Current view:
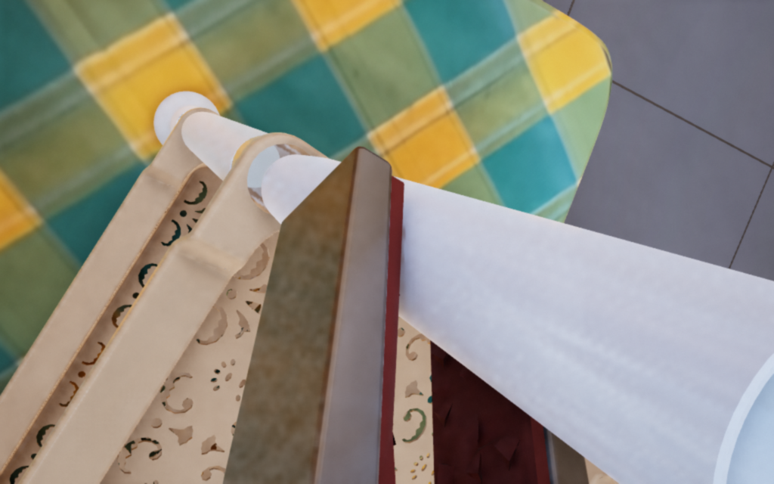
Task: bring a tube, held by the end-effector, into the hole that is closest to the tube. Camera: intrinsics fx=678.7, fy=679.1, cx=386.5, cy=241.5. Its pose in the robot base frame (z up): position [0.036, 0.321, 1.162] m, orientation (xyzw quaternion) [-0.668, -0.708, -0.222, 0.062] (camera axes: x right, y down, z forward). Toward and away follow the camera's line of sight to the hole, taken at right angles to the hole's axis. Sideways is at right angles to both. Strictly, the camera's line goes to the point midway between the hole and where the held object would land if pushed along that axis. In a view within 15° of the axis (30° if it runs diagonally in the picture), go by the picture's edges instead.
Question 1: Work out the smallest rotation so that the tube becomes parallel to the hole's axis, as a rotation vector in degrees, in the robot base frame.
[0, 2, 0]
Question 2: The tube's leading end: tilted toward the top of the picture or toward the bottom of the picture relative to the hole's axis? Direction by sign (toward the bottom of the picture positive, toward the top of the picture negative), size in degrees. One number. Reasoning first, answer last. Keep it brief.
Leading end at (295, 189)
50 mm back along its center line: (382, 232)
If it were straight, that would be at (381, 241)
The difference has a component of 8.8 px toward the top of the picture
At about 6.54 px/mm, that's 8.8 / 6.54 = 1.3 mm
Its rear end leans asin(1.3 / 50) = 1° that way, so its leading end points toward the bottom of the picture
So: 1
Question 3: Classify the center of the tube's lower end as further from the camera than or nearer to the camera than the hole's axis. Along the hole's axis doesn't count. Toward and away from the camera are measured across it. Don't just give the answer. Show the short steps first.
Leading end at (295, 189), hole at (283, 180)
Gap along the axis ≈ 4.4 mm
Pushed straight in, it lands at (289, 185)
Its miss has a component of 8.1 px further from the camera
Scale that way ≈ 4.33 px/mm
Offset = 8.1 / 4.33 = 1.9 mm
So: Further
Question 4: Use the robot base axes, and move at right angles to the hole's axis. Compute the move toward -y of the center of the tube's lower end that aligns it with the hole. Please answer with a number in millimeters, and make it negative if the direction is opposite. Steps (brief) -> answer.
Move toward the bottom of the picture ≈ -0.3 mm, along [0.88, -0.47, 0.00]
Move further from the camera ≈ -1.9 mm, along [0.47, 0.88, 0.00]
y: -0.3 × -0.47 + -1.9 × 0.88 = -1.5 mm
So: 1.5
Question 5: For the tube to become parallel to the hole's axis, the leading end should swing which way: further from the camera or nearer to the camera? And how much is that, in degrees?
Nearer, 1 degree
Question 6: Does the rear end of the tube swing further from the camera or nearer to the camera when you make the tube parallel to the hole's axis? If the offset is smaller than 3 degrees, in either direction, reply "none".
none
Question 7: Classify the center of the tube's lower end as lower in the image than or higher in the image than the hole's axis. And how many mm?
Lower, 0.3 mm
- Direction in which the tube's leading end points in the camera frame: [-0.39, -0.20, 0.90]
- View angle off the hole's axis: 17 degrees
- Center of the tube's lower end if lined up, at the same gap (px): (288, 183)
